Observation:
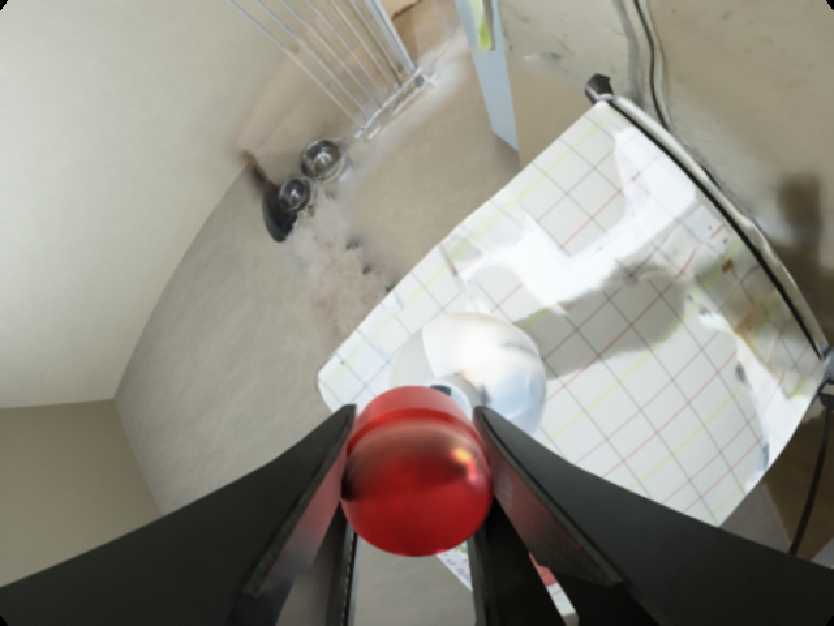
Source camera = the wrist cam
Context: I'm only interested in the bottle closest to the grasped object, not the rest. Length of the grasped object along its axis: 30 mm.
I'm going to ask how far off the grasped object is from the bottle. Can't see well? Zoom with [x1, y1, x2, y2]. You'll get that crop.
[290, 240, 630, 580]
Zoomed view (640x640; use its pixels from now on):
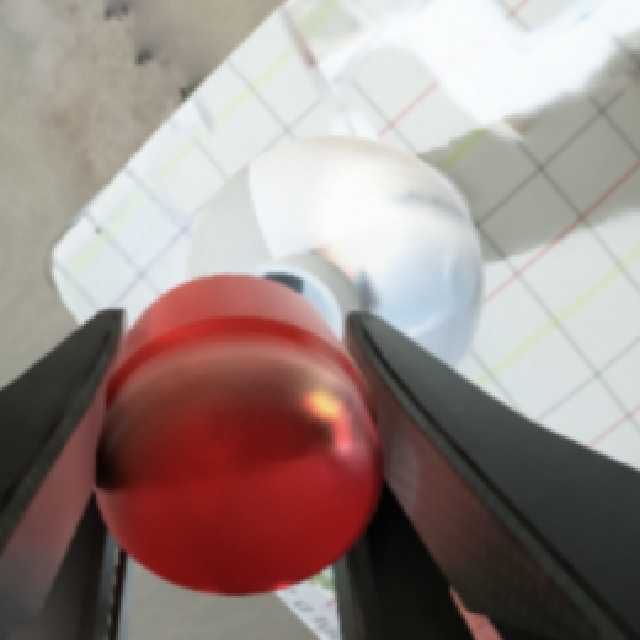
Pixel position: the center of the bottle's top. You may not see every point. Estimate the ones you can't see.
[278, 327]
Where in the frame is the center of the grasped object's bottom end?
[231, 378]
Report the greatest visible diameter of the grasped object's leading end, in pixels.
221 px
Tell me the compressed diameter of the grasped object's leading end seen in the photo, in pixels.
201 px
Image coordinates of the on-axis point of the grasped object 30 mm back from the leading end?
[241, 496]
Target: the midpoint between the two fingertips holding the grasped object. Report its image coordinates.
[231, 357]
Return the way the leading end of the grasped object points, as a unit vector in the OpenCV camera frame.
[-0.04, 0.01, 1.00]
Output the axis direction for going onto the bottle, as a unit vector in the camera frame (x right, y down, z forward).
[0.34, 0.05, 0.94]
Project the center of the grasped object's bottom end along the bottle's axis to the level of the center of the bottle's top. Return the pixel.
[296, 326]
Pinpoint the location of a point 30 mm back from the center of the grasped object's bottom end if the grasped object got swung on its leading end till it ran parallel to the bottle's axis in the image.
[109, 468]
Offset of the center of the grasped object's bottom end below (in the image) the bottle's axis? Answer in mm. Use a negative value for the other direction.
-0.3
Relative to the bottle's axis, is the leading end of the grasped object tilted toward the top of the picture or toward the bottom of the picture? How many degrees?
Up, 3°
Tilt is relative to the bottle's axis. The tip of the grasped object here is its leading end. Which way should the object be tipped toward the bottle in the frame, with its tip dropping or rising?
dropping
